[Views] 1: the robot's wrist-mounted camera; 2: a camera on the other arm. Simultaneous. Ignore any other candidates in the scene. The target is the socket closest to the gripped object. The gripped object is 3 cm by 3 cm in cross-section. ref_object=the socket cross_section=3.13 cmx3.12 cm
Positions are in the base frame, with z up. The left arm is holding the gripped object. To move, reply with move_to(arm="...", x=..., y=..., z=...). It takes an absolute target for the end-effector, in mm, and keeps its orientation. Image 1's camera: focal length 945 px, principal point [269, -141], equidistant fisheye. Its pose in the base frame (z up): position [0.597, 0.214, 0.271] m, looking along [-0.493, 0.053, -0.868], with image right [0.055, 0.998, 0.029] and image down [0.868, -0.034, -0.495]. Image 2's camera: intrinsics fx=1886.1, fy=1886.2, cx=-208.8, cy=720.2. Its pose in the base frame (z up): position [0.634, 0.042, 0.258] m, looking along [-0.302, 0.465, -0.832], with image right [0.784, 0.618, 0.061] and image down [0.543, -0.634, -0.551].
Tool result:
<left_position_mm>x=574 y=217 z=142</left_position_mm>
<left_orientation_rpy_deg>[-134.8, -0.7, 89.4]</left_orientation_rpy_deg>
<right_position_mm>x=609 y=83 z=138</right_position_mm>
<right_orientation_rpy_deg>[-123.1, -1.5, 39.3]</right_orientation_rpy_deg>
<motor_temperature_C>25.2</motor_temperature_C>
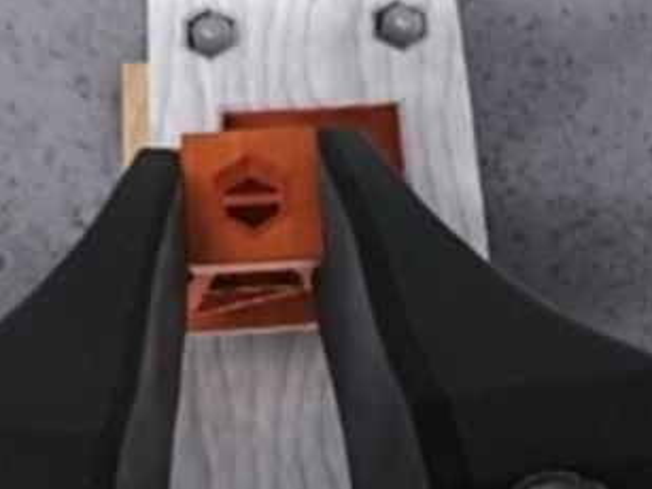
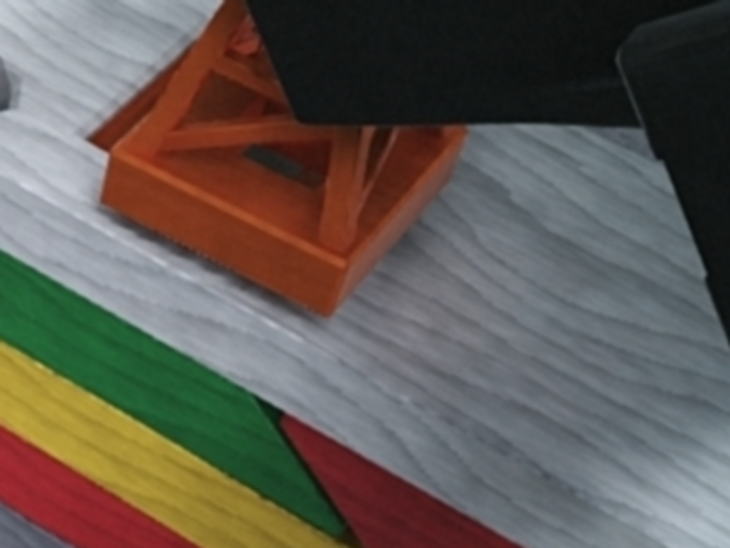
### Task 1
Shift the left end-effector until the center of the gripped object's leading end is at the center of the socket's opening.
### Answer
move_to(arm="left", x=566, y=229, z=140)

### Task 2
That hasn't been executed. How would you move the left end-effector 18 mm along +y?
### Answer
move_to(arm="left", x=574, y=235, z=142)
